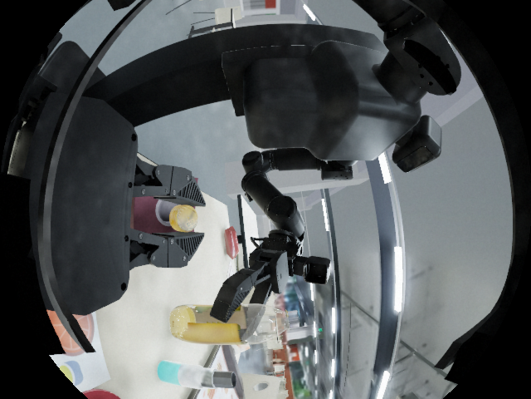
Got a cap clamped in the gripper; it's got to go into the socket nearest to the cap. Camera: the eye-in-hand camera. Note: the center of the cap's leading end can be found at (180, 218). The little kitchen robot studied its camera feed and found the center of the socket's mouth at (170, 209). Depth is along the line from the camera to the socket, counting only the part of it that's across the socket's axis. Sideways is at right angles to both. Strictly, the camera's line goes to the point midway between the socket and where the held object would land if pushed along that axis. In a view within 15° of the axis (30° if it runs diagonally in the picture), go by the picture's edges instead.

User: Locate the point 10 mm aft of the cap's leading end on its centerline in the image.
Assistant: (184, 218)
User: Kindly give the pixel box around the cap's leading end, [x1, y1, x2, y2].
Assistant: [168, 204, 190, 231]
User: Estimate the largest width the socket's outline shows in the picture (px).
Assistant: 27
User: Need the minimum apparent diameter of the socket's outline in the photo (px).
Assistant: 24
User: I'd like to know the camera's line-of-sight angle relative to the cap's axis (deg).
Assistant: 31
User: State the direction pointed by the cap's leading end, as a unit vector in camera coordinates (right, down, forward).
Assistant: [-0.85, 0.04, 0.53]
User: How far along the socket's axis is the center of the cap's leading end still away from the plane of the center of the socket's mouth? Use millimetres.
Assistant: Hard to tell at this size: about 7 to 31 mm. A closer look would help.
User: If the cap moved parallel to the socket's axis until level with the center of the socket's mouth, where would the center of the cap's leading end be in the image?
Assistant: (175, 215)
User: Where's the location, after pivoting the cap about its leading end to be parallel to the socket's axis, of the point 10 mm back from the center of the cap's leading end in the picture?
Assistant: (184, 219)
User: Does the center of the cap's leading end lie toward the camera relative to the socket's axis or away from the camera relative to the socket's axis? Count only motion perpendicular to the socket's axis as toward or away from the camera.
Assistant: away
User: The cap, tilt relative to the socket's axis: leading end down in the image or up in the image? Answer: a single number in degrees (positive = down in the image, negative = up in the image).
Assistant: 9
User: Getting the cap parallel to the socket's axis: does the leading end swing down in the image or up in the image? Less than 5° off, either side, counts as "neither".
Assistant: up
